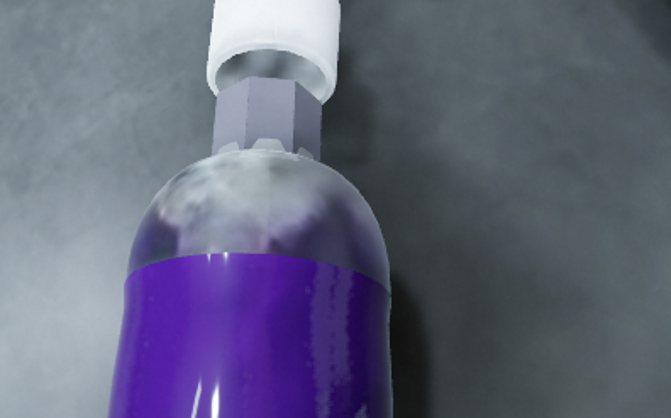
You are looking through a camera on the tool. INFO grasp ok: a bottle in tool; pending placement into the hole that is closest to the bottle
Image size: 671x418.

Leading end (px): [267, 110]
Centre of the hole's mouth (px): [270, 84]
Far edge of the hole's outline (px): [268, 114]
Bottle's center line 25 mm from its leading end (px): [261, 224]
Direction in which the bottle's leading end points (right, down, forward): [0.06, -0.95, 0.30]
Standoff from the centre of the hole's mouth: 7.8 mm
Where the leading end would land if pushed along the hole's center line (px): [270, 76]
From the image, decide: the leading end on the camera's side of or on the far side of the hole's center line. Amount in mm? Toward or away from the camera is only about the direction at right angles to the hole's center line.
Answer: 2.8 mm to the camera's side
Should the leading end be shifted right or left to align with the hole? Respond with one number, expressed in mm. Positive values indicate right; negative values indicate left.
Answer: 0.2
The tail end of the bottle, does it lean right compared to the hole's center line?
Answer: Yes
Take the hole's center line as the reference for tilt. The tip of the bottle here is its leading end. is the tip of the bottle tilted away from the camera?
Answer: yes
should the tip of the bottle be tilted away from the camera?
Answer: no
